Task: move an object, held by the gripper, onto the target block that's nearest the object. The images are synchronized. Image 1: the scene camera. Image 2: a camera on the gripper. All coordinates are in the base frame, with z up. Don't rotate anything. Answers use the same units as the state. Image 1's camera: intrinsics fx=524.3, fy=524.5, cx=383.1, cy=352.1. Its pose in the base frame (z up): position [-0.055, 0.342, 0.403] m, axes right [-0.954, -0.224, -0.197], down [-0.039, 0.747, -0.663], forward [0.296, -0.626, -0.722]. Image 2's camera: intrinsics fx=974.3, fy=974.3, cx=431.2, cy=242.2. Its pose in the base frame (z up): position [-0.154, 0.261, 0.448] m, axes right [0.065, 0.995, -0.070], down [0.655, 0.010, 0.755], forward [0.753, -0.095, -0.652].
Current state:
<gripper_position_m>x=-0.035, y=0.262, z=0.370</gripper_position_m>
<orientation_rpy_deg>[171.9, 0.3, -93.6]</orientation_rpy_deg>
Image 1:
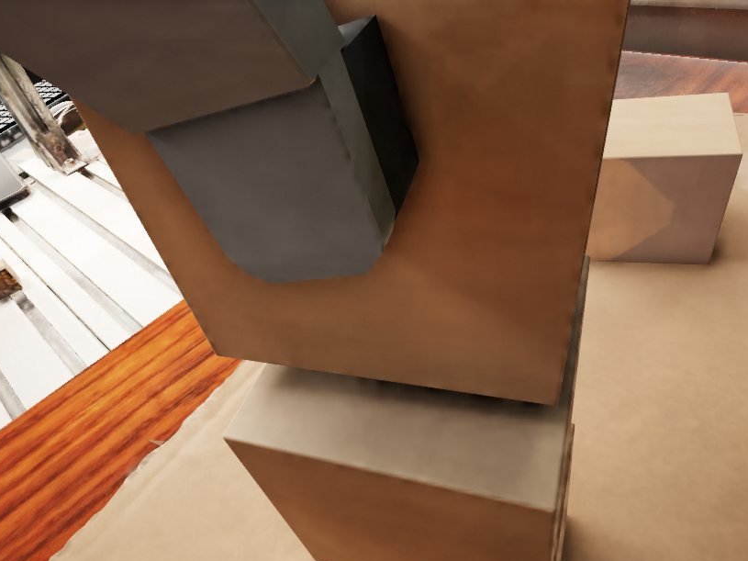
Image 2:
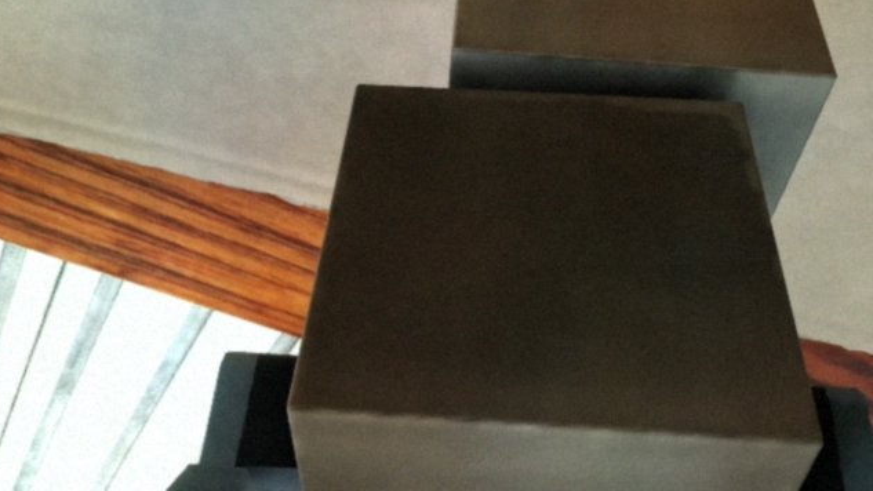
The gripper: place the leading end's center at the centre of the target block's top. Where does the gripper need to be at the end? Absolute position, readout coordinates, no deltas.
x=-0.037, y=0.275, z=0.363
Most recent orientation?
[171.9, 0.3, -93.6]
